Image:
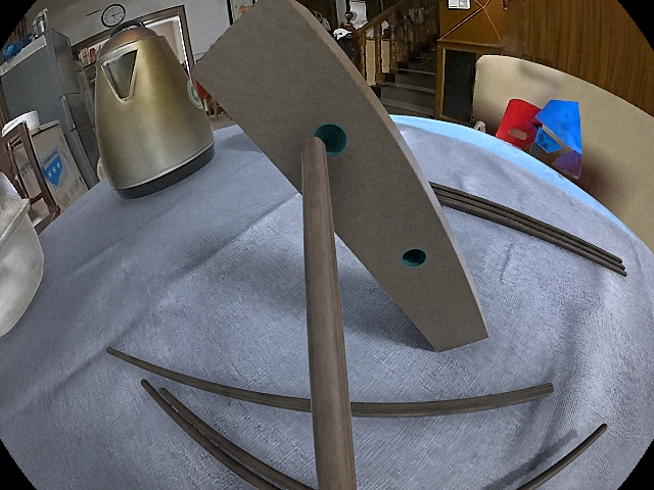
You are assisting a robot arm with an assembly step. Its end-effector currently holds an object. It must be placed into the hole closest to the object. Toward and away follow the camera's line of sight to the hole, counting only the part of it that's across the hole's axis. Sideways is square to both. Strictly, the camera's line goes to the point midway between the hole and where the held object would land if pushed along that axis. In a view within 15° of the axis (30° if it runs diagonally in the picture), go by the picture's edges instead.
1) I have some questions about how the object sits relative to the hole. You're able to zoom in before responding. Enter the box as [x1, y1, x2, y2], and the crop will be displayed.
[200, 50, 410, 260]
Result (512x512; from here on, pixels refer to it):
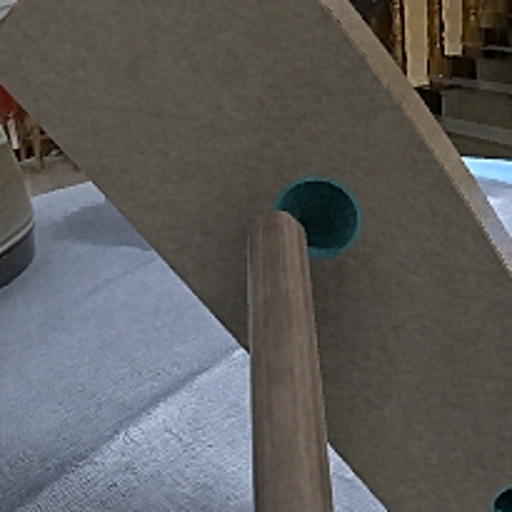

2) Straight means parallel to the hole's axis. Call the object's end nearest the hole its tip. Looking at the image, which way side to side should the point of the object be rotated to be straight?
Right

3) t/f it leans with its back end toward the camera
false

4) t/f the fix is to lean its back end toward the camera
true

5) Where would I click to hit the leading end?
(276,225)

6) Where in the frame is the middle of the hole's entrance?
(316,218)

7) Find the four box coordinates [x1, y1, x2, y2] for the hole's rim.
[276, 180, 357, 255]

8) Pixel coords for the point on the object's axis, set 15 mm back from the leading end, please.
(284,371)

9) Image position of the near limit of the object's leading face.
(286,205)

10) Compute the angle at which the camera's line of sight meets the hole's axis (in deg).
20

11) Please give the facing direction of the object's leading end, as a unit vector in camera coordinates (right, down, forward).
[-0.07, -0.90, 0.44]

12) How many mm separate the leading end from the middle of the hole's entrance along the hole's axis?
3.7 mm

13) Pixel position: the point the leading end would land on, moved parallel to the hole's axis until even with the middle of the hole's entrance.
(283,211)

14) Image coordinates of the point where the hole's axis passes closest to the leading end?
(311,232)

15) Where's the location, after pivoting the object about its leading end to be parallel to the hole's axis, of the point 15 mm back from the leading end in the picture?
(236,306)
